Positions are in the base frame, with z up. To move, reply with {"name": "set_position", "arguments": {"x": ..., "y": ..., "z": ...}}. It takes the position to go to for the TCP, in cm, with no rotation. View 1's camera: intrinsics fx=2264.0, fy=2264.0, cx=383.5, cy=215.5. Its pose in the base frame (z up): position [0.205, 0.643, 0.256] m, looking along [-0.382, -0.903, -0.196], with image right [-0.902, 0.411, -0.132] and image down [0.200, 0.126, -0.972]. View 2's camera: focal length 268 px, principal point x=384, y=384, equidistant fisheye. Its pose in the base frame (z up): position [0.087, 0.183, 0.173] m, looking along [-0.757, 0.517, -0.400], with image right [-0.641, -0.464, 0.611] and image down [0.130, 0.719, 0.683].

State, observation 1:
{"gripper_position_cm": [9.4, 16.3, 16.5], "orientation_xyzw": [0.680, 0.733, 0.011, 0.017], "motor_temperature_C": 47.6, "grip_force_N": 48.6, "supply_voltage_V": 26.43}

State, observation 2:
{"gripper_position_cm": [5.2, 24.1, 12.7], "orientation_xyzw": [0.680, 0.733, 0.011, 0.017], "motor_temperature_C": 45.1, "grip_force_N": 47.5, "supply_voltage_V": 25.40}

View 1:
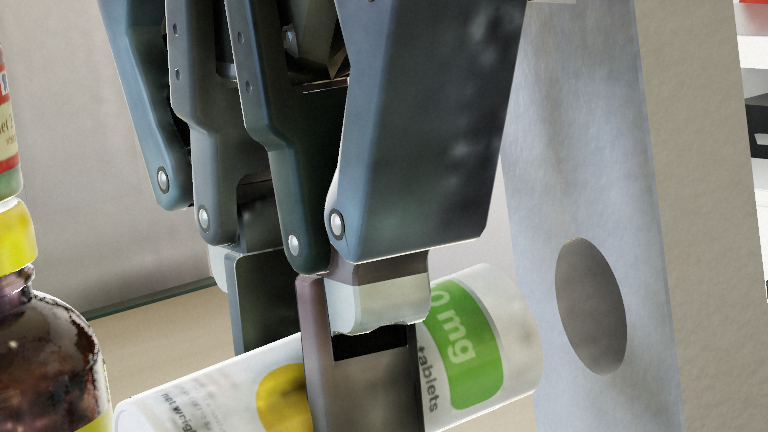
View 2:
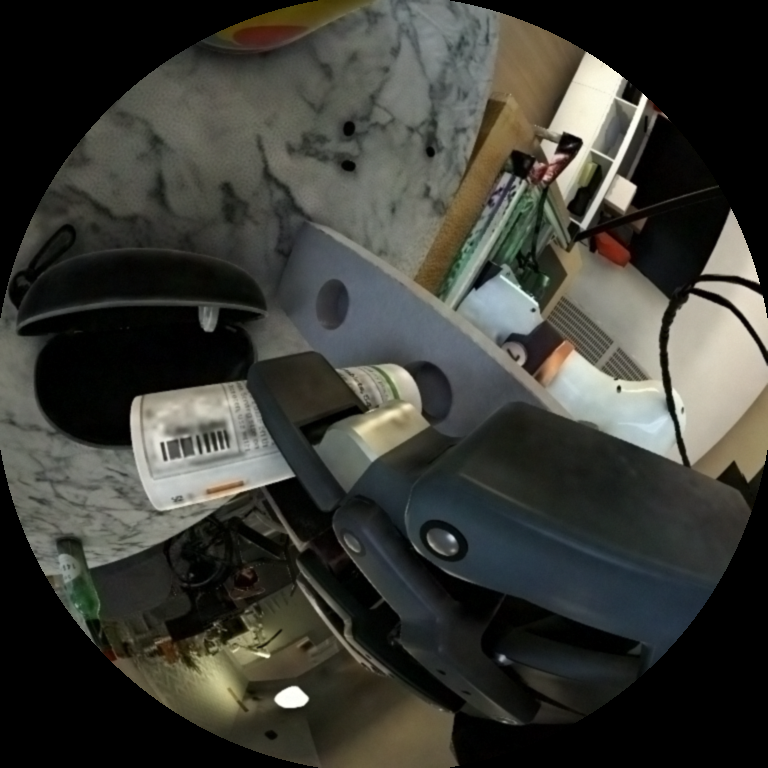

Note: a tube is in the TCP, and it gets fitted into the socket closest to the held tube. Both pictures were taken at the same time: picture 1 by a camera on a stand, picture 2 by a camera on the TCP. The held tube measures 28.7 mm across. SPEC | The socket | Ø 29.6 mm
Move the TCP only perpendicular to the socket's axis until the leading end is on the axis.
{"name": "set_position", "arguments": {"x": 5.2, "y": 24.1, "z": 12.7}}
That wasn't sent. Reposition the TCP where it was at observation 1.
{"name": "set_position", "arguments": {"x": 9.4, "y": 16.3, "z": 16.5}}
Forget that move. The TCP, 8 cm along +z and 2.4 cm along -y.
{"name": "set_position", "arguments": {"x": 5.2, "y": 21.7, "z": 20.7}}
